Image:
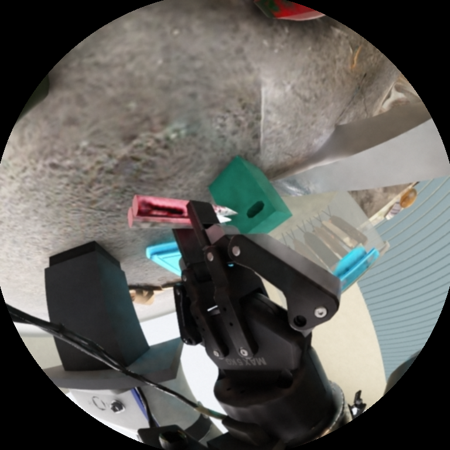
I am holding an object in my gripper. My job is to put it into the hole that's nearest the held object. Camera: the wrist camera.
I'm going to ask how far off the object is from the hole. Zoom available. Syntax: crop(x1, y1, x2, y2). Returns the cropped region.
crop(160, 170, 290, 300)
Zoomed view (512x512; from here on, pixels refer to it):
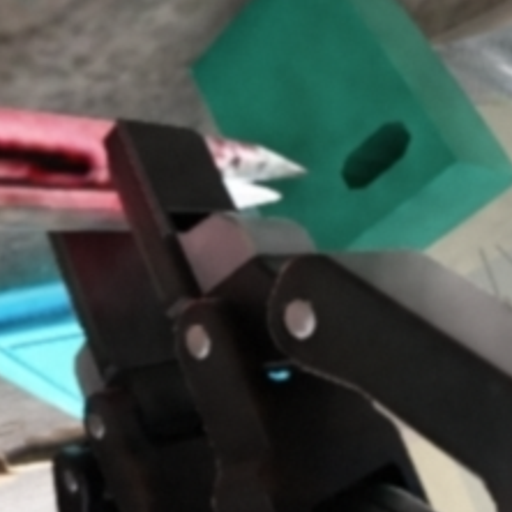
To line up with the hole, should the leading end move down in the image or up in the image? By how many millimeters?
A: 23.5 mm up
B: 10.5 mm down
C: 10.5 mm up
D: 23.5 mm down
C
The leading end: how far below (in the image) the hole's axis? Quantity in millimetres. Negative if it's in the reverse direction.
10.5
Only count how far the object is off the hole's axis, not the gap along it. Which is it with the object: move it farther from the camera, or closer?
Move it closer to the camera, 21.7 mm.
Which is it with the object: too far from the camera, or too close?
Too far from the camera, 21.7 mm.
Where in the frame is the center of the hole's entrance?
(374, 155)
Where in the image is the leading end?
(293, 184)
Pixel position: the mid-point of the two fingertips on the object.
(119, 176)
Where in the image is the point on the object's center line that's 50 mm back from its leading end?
(148, 172)
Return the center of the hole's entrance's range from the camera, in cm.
16.0 cm
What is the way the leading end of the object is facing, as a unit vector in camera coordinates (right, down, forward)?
[0.65, 0.01, 0.76]
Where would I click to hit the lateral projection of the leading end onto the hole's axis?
(367, 154)
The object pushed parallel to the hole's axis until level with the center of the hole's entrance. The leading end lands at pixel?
(301, 185)
